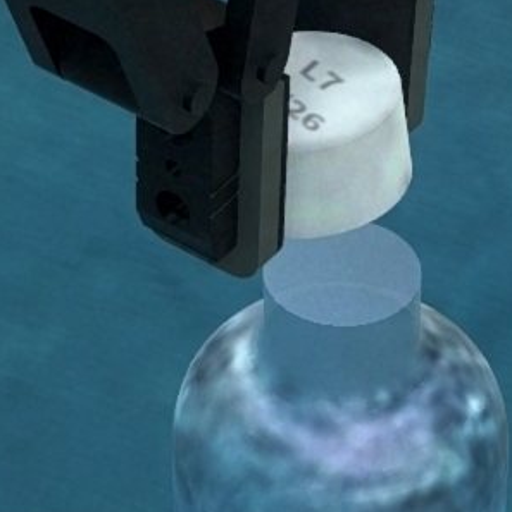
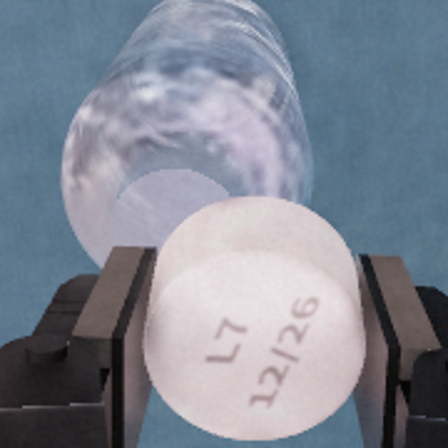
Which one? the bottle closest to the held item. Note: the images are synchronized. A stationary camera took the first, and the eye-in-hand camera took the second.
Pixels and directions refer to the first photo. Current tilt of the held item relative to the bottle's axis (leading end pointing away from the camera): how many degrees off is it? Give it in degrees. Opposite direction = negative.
-5
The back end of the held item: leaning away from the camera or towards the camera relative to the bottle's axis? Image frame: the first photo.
Away
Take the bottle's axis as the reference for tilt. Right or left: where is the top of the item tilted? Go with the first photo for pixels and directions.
left
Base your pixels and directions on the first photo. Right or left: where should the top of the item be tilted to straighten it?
right
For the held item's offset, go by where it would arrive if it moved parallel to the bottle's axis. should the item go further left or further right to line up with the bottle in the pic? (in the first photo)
further right
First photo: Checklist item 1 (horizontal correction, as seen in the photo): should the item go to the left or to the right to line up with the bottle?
Right
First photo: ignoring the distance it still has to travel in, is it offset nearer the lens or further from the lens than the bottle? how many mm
nearer the lens, 13.6 mm
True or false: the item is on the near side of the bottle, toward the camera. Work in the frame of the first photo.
True
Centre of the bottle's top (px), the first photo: (341, 271)
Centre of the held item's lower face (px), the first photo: (309, 178)
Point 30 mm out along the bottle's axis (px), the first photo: (345, 133)
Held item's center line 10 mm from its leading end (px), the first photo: (303, 125)
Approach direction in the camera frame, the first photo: [-0.01, 0.72, 0.69]
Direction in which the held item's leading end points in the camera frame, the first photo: [0.10, 0.78, 0.62]
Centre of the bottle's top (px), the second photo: (175, 234)
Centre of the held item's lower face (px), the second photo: (255, 287)
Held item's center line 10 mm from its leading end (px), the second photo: (254, 322)
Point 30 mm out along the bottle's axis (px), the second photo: (164, 297)
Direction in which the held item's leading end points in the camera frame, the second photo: [0.03, -0.36, 0.93]
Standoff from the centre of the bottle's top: 32.3 mm
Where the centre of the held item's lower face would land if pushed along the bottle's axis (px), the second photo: (251, 221)
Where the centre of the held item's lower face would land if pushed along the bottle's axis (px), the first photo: (306, 327)
